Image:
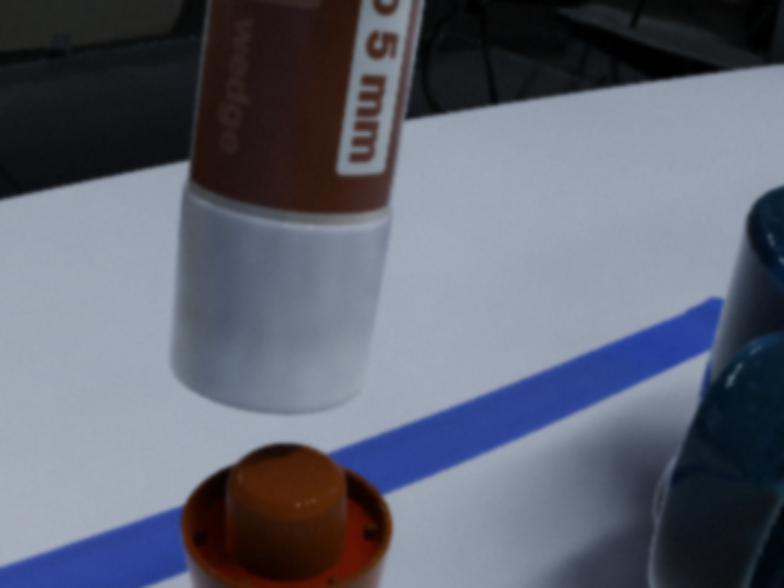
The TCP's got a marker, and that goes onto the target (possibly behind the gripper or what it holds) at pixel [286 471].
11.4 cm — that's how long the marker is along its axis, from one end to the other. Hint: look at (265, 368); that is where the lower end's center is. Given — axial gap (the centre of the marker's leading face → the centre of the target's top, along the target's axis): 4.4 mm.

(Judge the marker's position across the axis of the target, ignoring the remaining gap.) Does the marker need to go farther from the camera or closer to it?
Closer to the camera, by 9 mm.
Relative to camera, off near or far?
Far
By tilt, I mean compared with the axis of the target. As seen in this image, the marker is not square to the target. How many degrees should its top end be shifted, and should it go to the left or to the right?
7 degrees, to the left
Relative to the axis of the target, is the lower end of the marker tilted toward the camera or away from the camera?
Toward
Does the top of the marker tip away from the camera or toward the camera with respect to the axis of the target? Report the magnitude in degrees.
Away, 7°
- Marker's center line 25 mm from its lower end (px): (302, 96)
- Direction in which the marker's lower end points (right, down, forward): [-0.14, 0.92, 0.36]
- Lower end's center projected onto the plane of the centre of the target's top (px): (266, 408)
